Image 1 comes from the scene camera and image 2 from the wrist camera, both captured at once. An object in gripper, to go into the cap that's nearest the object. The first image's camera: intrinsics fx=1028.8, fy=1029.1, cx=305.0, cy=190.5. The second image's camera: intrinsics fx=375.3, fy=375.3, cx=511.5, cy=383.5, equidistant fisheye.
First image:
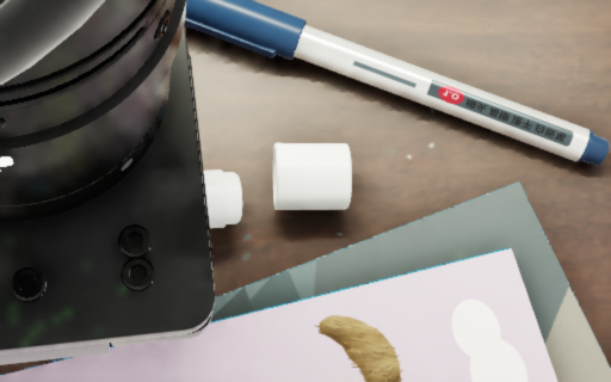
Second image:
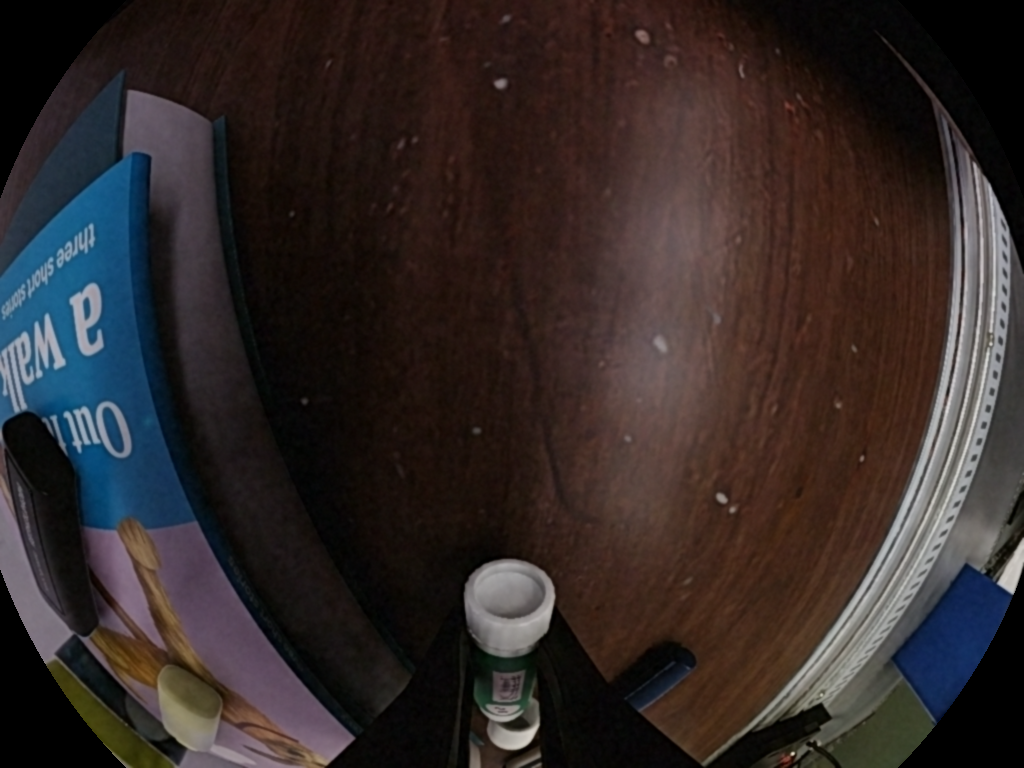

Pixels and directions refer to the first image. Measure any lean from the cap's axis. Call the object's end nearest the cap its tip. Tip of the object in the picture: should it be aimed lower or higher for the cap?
lower

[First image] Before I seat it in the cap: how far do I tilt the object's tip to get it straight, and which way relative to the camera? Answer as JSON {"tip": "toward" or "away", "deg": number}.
{"tip": "toward", "deg": 10}

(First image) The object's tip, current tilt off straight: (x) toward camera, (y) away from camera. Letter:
y

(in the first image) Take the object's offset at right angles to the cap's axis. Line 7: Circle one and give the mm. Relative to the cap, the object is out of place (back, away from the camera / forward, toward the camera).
Forward, toward the camera, 4.4 mm

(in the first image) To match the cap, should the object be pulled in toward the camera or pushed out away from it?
Pushed out

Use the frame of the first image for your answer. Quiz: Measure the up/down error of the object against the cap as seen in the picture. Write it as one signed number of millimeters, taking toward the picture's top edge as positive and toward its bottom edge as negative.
-6.0 mm

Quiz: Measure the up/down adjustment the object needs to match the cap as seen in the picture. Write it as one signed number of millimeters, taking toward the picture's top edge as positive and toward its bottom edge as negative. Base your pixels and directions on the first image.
+6.0 mm

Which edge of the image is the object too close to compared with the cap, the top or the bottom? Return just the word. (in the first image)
bottom
